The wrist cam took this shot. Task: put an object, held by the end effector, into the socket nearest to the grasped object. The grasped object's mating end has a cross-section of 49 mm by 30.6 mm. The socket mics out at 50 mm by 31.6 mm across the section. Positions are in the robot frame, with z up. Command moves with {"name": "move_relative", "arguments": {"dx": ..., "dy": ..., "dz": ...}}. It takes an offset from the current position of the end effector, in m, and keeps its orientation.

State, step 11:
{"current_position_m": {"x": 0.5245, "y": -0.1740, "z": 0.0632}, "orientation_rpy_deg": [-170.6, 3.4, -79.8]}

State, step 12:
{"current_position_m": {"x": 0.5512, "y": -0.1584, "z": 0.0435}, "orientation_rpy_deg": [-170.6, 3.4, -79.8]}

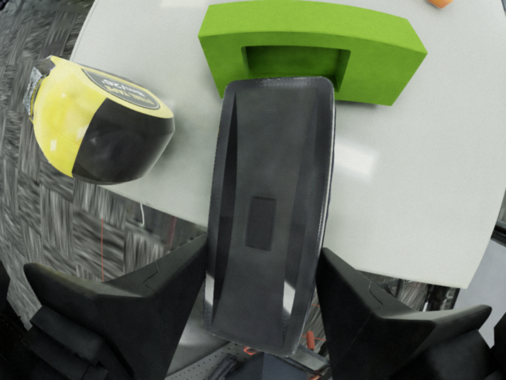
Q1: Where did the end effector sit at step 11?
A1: {"x": 0.5245, "y": -0.1740, "z": 0.0632}
